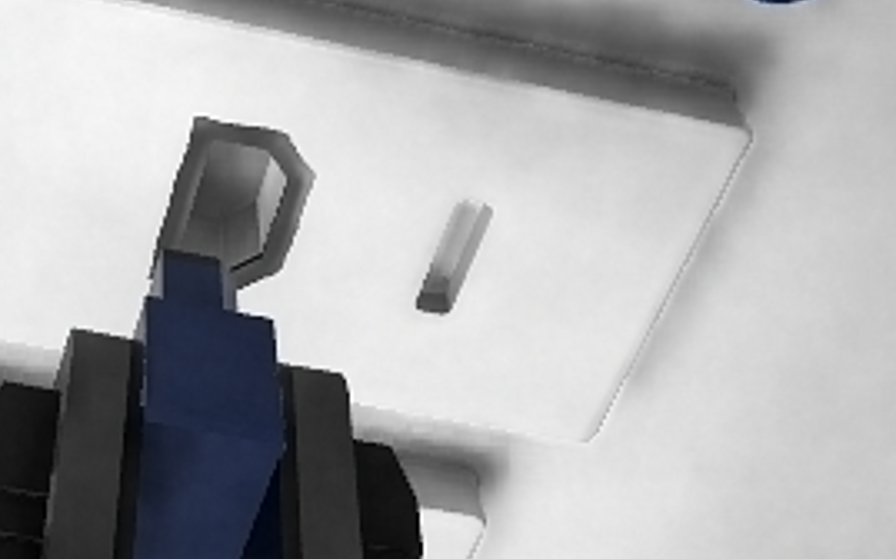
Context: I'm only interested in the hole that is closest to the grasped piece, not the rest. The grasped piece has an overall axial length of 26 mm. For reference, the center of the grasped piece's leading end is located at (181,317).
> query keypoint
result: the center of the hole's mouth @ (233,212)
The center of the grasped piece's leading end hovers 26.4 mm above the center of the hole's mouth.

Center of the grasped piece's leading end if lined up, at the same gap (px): (245,364)
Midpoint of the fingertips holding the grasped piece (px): (181,472)
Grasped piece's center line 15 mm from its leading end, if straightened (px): (184,422)
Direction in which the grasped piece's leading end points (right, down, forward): [0.01, -0.55, 0.84]

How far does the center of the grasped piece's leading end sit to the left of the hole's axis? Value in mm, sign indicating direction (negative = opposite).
6.2
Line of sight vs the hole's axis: 35.7 degrees
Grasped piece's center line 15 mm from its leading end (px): (183,425)

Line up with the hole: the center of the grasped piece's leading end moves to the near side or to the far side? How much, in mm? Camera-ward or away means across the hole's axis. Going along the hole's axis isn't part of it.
Far side, 6.5 mm

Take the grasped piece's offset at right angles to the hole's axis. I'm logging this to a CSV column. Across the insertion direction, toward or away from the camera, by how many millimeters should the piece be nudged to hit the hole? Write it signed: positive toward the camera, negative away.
-6.5
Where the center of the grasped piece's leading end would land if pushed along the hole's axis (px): (177,169)

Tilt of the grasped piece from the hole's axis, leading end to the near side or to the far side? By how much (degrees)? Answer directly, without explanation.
Near side, 1.0 degrees
